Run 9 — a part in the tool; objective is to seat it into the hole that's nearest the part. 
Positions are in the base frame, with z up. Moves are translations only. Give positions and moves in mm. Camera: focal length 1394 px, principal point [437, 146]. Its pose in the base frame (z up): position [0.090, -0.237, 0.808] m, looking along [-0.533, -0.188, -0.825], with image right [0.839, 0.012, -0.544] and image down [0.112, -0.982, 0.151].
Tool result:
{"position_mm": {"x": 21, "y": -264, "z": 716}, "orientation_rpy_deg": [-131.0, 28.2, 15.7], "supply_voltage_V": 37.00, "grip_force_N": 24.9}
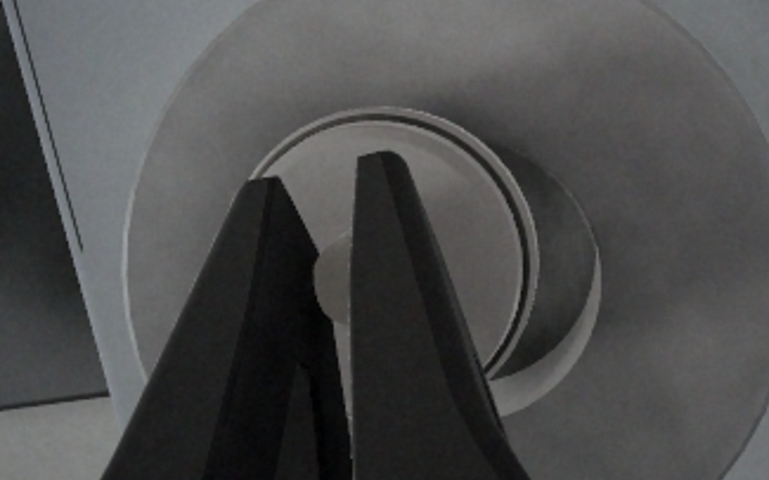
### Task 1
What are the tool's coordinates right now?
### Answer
{"x": 21, "y": -264, "z": 716}
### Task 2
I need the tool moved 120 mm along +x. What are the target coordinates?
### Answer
{"x": 141, "y": -264, "z": 716}
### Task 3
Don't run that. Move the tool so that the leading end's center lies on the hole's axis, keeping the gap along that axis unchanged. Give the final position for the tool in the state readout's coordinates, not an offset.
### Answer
{"x": 26, "y": -268, "z": 713}
